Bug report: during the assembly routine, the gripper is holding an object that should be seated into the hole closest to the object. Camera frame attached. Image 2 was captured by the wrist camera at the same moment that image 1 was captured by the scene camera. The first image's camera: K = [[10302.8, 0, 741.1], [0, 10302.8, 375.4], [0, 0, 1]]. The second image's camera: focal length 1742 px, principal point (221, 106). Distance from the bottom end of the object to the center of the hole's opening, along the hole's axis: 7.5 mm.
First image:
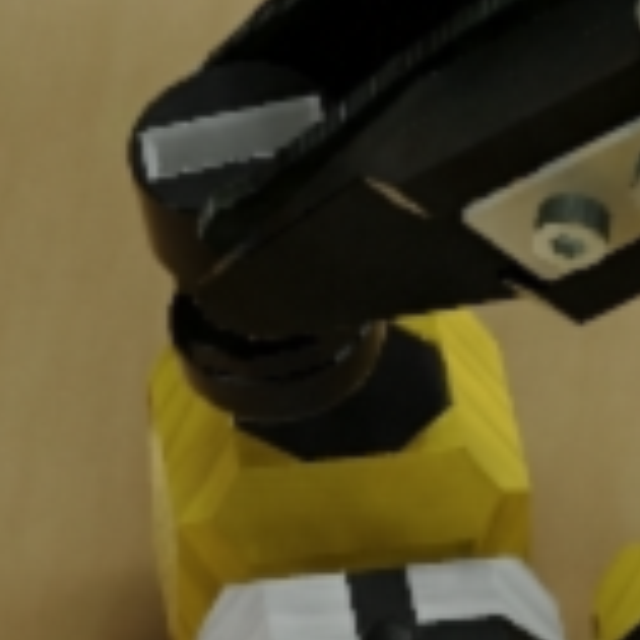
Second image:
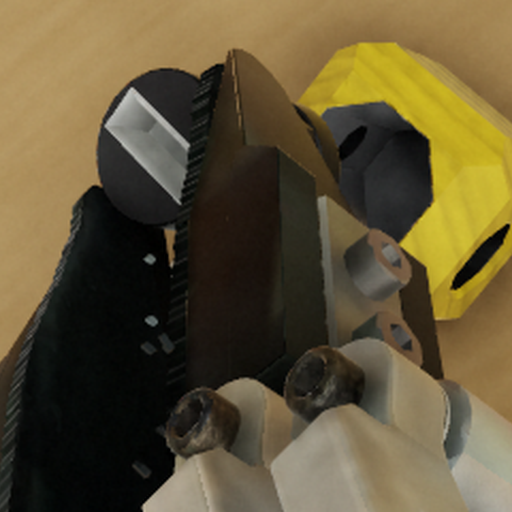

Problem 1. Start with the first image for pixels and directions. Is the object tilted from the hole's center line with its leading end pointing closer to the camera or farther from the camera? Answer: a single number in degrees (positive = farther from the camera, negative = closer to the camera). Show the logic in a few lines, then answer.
Leading end at (284, 355)
20 mm back along its center line: (244, 183)
If it were straight, that would be at (279, 163)
The difference has a component of 15.9 px closer to the camera
At about 8.07 px/mm, that's 15.9 / 8.07 = 2.0 mm
Its rear end leans asin(2.0 / 20) = 6° that way, so its leading end points farther from the camera
So: 6
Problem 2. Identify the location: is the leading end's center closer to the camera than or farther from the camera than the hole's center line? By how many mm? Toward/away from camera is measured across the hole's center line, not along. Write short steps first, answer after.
The first image: leading end at (284, 355), hole at (336, 384)
The second image: leading end at (285, 174), hole at (359, 176)
Let g be the gap along the axis, d the offset away from the first image's camera, and s the offset to the right in the first image
s ≈ -4.2 mm
In the first image it looks 2.5 mm out along the axis: 0.76 g + 0.65 d = 2.5
In the second image it looks 1.7 mm across the axis (down is positive): -0.83 d + 0.55 s = 1.7
Solving: g = 7.4 mm, d = -4.8 mm
So: closer, 4.8 mm
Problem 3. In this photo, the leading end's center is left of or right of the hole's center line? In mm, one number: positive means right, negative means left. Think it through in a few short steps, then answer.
Leading end at (284, 355), hole at (336, 384)
Gap along the axis ≈ 7.5 mm
Pushed straight in, it lands at (285, 424)
Its miss has a component of 51.4 px left
Scale that way ≈ 12.33 px/mm
Offset = 51.4 / 12.33 = 4.2 mm
So: -4.2
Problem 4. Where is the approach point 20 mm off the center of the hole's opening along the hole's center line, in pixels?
(332, 195)
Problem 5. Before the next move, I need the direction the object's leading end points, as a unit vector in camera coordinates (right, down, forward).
[0.12, 0.68, 0.72]
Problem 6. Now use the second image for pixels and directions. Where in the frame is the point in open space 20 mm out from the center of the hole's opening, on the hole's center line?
(295, 161)
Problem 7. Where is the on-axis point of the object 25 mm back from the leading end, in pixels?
(159, 147)
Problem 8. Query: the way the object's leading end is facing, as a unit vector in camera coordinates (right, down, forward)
[0.57, 0.15, 0.81]
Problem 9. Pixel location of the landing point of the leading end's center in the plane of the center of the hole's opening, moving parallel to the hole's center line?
(309, 179)
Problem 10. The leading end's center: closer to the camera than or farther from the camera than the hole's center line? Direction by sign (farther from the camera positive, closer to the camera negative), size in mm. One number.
6.2
